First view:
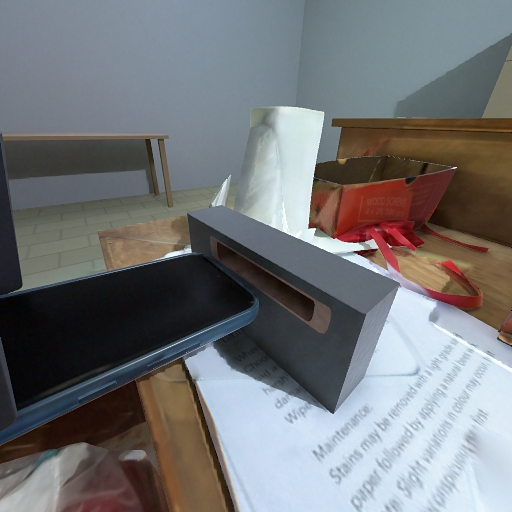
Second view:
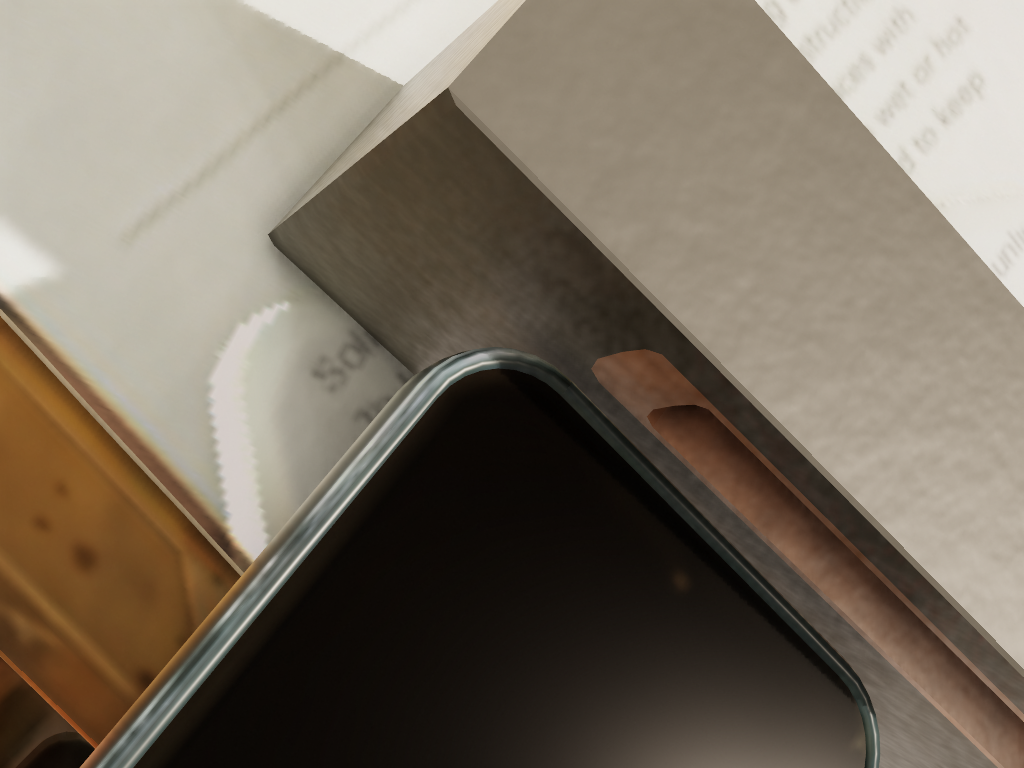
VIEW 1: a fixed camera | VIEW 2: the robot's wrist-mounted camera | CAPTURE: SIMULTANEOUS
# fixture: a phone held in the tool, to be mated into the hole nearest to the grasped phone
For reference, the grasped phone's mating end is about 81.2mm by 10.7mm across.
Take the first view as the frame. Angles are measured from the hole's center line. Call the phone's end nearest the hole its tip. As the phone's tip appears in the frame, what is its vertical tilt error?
Tip tilted down
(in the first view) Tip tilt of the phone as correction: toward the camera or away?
As correction, the tip should be tilted 2° toward the camera.
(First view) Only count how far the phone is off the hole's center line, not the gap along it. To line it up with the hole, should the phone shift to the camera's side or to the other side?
the camera's side
